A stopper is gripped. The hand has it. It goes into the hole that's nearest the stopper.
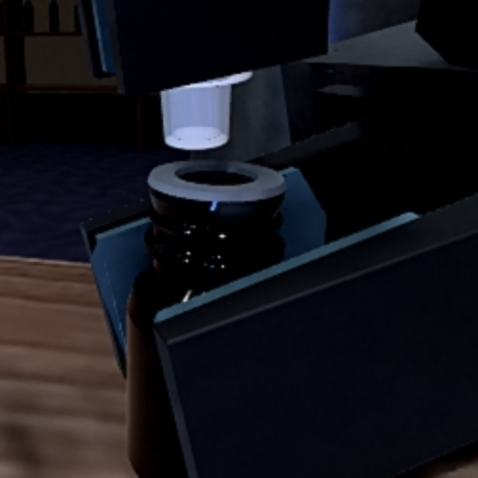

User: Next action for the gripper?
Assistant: Swing the stopper's top 3 deg right and 7 deg to the far side, pivoting on its leading end. Shift the stopper 3.0 mm right and 9.6 mm to the near side. Then guide it straight in.
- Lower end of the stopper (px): [196, 139]
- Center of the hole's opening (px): [215, 174]
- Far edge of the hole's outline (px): [215, 165]
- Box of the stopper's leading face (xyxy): [164, 130, 229, 150]
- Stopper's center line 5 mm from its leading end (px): [195, 108]
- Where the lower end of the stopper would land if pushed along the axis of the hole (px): [195, 159]
